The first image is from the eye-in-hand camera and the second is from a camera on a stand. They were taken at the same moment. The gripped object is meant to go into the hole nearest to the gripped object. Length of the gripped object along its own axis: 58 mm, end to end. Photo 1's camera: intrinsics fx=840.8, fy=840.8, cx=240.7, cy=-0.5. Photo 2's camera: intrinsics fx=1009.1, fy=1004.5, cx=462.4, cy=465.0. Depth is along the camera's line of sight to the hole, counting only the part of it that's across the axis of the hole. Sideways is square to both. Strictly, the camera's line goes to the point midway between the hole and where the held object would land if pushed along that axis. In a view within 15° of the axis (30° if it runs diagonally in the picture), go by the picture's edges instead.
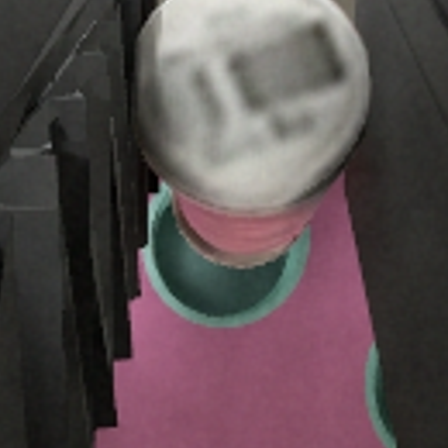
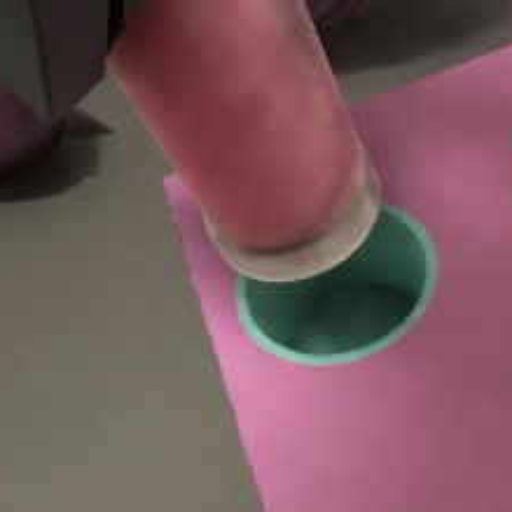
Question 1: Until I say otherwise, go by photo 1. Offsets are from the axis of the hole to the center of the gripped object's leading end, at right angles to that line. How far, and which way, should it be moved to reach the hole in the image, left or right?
2 mm left

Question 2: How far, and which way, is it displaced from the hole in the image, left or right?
2 mm right

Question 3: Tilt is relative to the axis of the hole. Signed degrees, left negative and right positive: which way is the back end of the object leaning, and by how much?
-3°

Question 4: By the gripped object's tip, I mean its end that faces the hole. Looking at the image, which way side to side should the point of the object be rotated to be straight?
Left

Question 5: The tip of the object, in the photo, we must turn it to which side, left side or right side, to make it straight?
left

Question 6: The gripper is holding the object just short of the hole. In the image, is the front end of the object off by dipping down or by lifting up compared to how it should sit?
down

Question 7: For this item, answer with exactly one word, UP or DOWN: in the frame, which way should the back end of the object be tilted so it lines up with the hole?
DOWN

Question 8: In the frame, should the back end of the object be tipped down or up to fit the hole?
down

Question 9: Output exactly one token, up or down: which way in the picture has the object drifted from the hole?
up

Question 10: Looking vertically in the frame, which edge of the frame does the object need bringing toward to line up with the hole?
The bottom edge

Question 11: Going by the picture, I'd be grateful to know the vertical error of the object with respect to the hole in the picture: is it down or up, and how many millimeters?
Up, 6 mm
